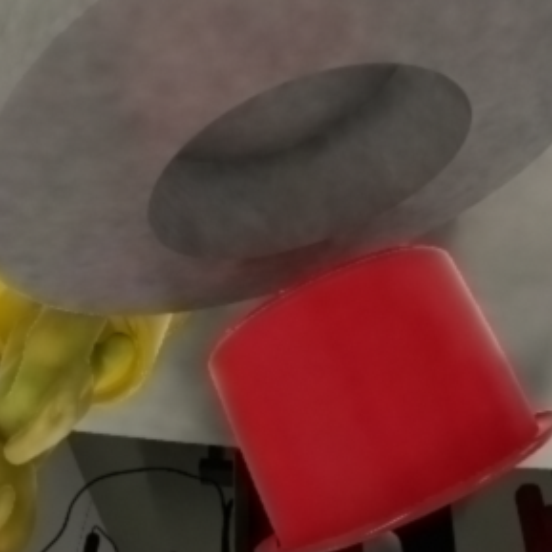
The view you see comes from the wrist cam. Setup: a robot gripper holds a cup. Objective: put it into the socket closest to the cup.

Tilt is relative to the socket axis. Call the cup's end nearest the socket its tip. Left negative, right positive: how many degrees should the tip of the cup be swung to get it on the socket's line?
4°
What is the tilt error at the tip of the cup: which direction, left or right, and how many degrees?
Left, 4°
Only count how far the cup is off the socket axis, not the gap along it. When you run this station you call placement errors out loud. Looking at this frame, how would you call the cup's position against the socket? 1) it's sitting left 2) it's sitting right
1
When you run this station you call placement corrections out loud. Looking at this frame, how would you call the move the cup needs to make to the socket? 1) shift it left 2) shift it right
2
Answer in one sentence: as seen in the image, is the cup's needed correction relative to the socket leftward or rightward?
Its needed correction is rightward.
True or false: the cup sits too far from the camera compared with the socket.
True
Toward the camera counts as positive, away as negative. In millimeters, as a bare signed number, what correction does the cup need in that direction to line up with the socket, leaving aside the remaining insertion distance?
27
